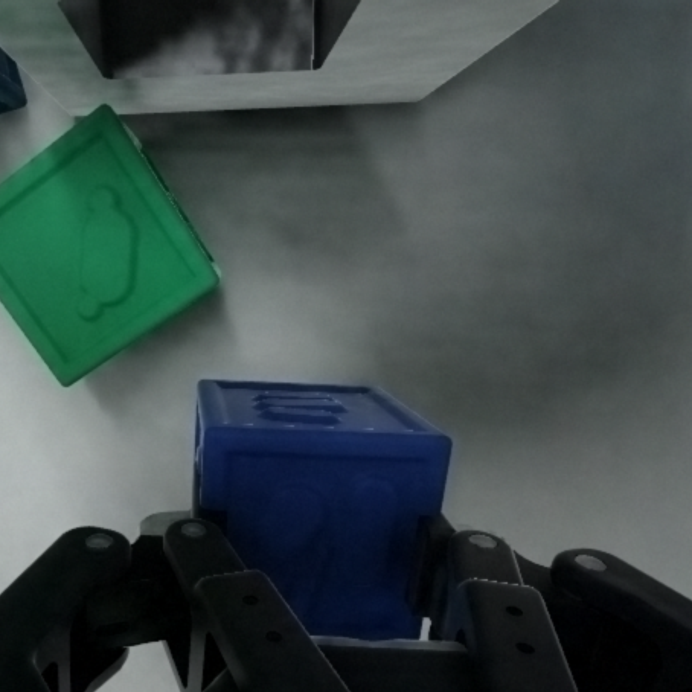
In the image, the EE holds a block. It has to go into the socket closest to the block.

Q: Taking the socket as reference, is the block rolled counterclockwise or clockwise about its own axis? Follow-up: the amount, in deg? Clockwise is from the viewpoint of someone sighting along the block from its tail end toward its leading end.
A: Clockwise, 3.0°

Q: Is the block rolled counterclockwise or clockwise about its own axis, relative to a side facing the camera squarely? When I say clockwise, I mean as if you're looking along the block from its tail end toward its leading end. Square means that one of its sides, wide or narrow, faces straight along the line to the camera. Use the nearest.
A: Clockwise

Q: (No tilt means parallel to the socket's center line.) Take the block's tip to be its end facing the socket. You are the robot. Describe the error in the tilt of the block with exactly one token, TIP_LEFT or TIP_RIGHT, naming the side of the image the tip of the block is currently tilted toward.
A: TIP_RIGHT

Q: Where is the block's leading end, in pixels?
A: (307, 402)

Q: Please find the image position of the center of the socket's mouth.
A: (211, 41)

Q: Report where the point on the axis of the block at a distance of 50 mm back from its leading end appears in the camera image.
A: (289, 580)

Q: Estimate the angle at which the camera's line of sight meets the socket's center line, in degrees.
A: 74.5°

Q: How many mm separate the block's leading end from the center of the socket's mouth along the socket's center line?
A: 80.7 mm

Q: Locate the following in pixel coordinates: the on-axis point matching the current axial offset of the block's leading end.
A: (219, 405)

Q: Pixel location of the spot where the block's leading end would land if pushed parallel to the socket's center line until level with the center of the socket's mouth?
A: (314, 37)
